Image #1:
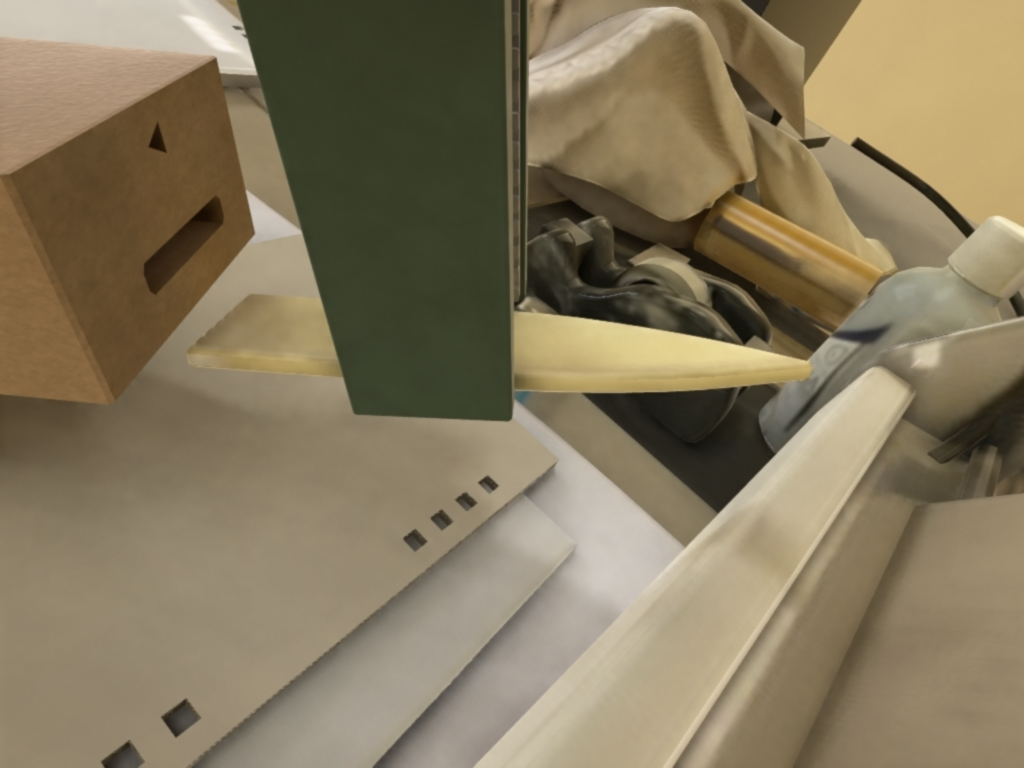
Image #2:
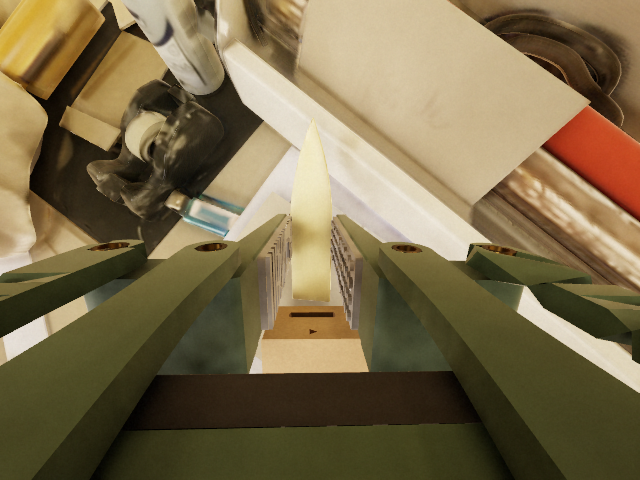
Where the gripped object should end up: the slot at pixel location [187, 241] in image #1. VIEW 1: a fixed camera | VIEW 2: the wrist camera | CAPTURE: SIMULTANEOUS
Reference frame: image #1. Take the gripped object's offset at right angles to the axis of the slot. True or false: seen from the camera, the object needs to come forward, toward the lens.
True

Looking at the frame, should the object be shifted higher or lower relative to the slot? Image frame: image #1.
Higher

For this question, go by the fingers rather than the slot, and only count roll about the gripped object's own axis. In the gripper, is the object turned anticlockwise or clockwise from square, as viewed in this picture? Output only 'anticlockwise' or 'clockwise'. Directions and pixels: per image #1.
clockwise

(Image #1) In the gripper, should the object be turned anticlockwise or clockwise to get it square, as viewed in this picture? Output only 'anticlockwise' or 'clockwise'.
anticlockwise

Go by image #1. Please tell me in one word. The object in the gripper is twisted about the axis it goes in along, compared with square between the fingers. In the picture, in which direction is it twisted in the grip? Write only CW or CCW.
CW

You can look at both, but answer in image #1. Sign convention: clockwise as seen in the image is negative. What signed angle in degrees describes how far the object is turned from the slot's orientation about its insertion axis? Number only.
-9
